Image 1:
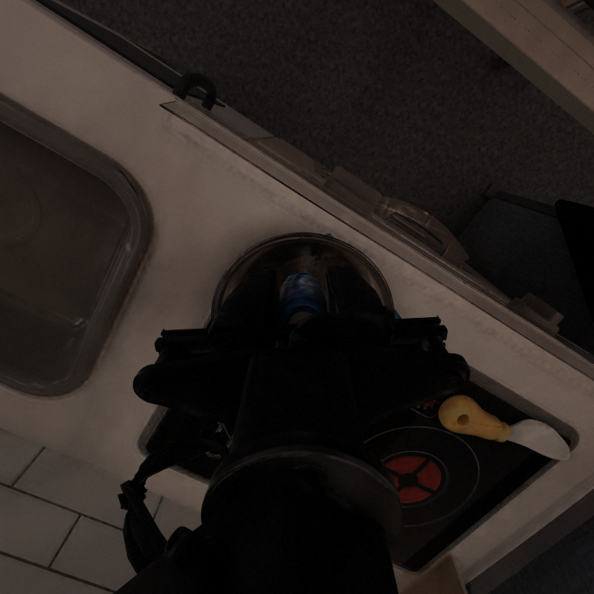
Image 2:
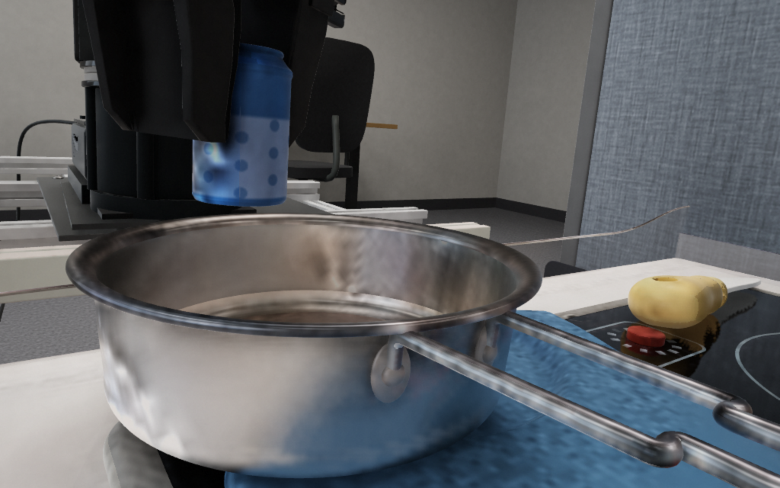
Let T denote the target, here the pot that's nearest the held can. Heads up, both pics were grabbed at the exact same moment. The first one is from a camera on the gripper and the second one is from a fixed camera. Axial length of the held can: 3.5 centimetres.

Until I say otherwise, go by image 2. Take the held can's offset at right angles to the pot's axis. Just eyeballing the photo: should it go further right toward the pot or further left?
It should go further right.
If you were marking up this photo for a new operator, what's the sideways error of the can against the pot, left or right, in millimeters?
Left, 18 mm
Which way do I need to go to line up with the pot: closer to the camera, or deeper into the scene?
Closer to the camera.
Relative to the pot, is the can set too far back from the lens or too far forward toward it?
Too far back from the lens, 12 mm.
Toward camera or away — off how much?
12 mm away from the camera.
